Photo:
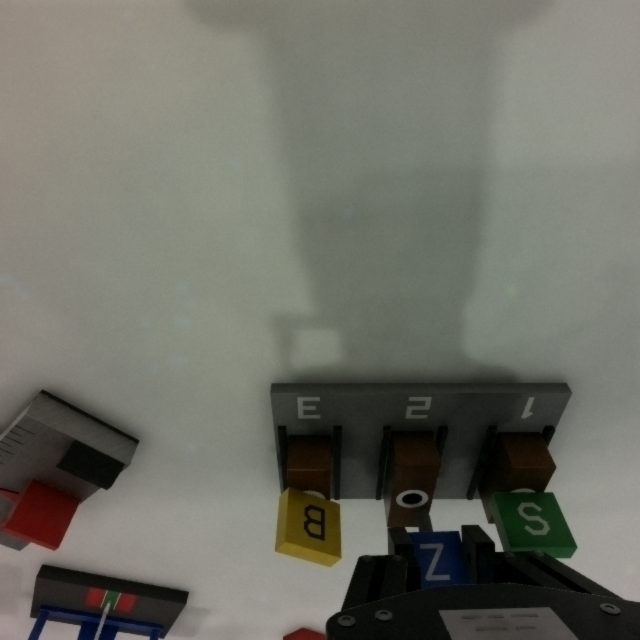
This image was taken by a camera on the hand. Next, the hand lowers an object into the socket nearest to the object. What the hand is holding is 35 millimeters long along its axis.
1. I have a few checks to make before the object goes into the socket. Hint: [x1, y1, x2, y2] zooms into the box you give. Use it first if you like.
[380, 450, 520, 590]
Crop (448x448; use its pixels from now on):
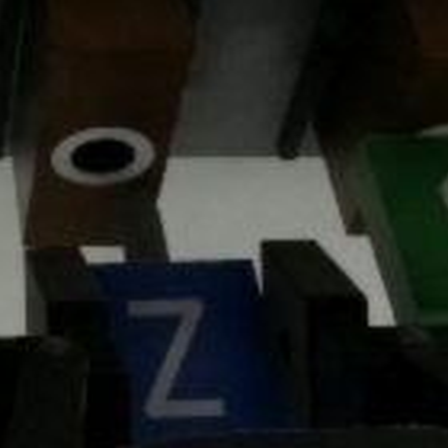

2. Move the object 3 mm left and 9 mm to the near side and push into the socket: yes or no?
No. Swing the object's back end 5° to the near side, pivoting on its leading end. Then make that move, and guide it straight in.

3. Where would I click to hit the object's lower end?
(134, 195)

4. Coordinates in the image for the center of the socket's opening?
(103, 156)

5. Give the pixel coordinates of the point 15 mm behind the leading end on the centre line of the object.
(156, 305)

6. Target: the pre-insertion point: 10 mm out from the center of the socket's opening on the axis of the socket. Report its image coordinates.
(114, 226)

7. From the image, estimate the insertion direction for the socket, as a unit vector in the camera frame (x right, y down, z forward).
[0.01, -0.60, 0.80]

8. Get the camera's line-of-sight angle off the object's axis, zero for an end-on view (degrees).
65

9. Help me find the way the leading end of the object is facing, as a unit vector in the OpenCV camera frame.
[-0.02, -0.66, 0.75]

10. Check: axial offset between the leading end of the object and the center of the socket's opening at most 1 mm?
yes

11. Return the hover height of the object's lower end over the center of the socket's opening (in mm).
1

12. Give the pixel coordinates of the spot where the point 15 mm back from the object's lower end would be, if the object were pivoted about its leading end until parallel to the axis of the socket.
(154, 301)

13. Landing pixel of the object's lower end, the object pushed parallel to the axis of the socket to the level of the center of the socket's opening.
(133, 189)
